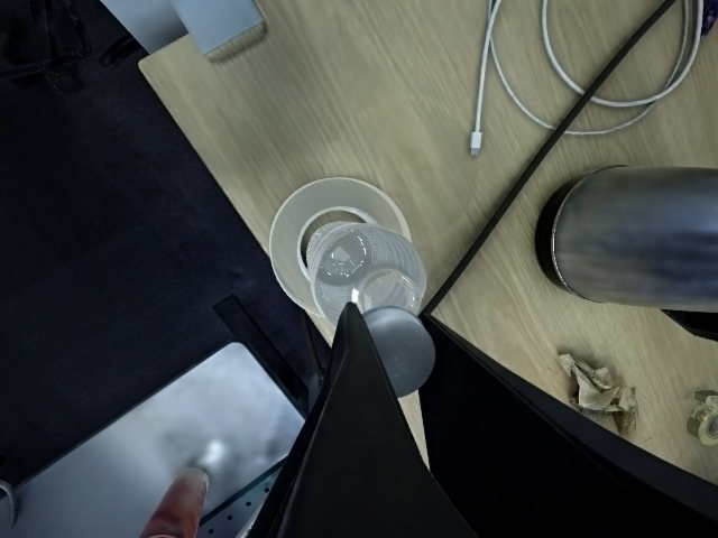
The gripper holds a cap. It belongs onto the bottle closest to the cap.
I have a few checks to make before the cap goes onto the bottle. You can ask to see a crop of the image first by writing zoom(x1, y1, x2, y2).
zoom(280, 250, 450, 420)
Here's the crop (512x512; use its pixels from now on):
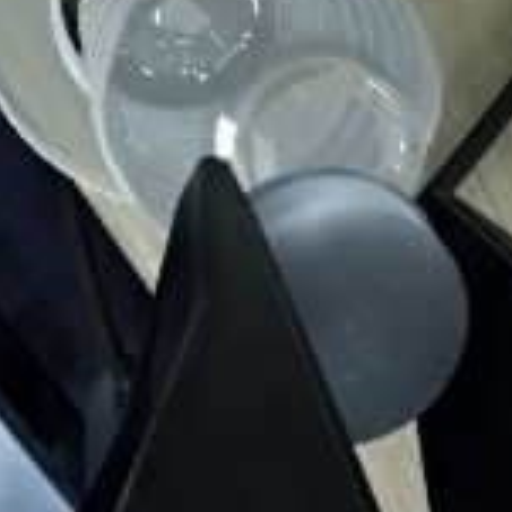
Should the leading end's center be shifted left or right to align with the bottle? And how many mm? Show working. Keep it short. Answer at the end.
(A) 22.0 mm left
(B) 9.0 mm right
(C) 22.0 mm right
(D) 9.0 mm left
Leading end at (318, 284), bottle at (339, 162)
Gap along the axis ≈ 23.1 mm
Pushed straight on, it lands at (274, 219)
Its miss has a component of 64.7 px left
Scale that way ≈ 7.15 px/mm
Offset = 64.7 / 7.15 = 9.0 mm
=> B
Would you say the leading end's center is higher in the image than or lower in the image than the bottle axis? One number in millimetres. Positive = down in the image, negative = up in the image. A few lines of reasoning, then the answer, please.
Leading end at (318, 284), bottle at (339, 162)
Gap along the axis ≈ 23.1 mm
Pushed straight on, it lands at (274, 219)
Its miss has a component of 53.5 px down in the image
Scale that way ≈ 7.04 px/mm
Offset = 53.5 / 7.04 = 7.6 mm
=> +7.6
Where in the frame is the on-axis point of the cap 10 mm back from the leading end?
(343, 325)
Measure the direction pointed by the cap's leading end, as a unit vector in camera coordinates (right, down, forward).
[-0.18, -0.19, 0.97]
